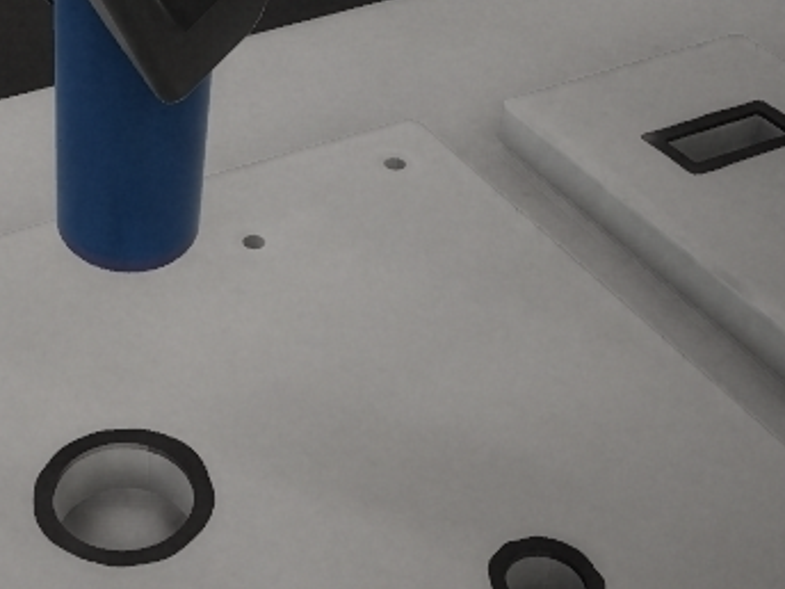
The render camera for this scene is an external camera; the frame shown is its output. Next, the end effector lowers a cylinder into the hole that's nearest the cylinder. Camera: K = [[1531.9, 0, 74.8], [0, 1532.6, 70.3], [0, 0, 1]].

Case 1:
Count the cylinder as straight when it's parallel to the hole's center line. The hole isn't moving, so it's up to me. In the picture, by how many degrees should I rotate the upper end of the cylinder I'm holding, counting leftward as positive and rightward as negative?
2.7°
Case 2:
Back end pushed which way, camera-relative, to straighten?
Away from the camera.
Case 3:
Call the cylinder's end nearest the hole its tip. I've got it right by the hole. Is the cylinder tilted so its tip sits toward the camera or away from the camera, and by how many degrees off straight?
Tip away from the camera, 10.4°
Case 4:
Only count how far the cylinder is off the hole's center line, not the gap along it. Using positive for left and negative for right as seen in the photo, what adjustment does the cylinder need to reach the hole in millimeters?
+1.7 mm
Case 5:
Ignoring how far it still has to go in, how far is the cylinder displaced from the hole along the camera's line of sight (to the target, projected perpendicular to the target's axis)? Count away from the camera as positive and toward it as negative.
+7.1 mm
